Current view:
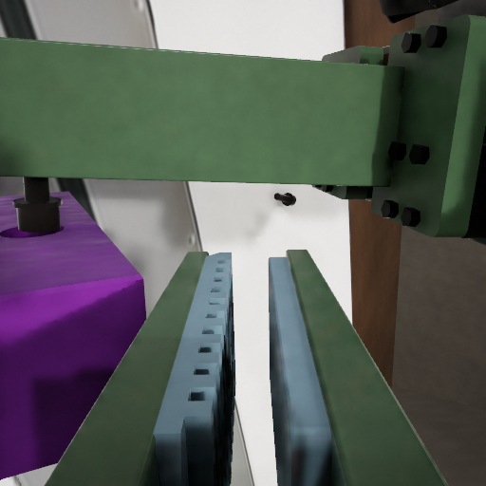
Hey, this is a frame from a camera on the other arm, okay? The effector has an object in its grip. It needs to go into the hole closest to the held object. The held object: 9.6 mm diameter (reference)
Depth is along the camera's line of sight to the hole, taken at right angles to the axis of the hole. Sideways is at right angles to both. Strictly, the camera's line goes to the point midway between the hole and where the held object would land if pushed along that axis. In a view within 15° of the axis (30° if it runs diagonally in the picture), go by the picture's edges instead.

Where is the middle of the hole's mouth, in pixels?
[32, 230]
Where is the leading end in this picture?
[39, 227]
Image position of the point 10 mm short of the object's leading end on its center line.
[36, 181]
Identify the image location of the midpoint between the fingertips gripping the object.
[5, 108]
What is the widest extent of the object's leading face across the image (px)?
42 px
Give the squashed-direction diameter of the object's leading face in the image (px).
8 px
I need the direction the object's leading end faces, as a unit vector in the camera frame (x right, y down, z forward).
[-0.03, 0.97, 0.25]
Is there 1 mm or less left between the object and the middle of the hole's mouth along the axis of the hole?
yes
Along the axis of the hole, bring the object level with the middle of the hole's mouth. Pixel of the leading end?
[40, 230]
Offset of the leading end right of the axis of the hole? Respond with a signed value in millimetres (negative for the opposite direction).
1.5
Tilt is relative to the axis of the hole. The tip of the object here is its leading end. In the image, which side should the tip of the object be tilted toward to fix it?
Right
